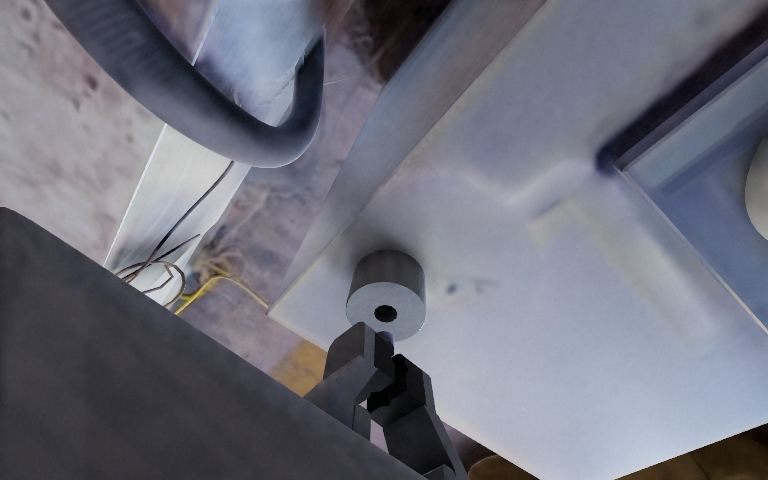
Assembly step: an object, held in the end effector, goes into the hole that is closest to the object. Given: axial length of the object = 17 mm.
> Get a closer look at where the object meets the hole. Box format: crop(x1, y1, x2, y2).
crop(340, 260, 440, 360)
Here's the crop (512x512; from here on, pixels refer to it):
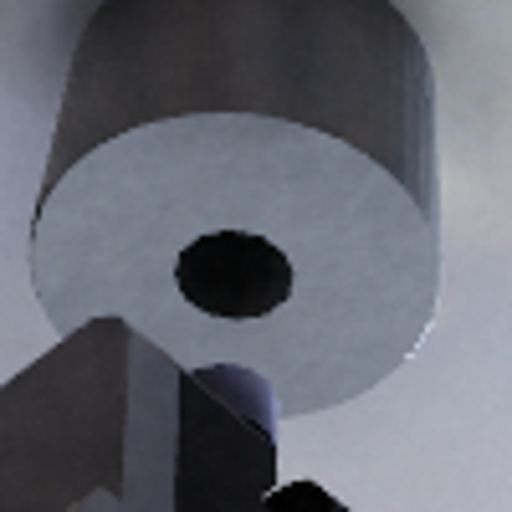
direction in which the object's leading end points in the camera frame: [0.04, -0.50, 0.87]
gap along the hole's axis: 15 mm
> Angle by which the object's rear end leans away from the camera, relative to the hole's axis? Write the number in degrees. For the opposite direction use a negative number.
-1.1
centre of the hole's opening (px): (234, 275)
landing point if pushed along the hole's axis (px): (238, 260)
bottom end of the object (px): (224, 403)
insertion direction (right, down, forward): [0.07, -0.51, 0.86]
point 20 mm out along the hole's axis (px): (215, 467)
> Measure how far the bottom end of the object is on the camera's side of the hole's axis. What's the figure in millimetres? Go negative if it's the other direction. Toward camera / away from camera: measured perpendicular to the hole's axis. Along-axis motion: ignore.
2
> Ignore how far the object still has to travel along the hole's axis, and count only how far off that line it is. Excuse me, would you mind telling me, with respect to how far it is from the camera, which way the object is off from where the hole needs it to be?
Too near the camera
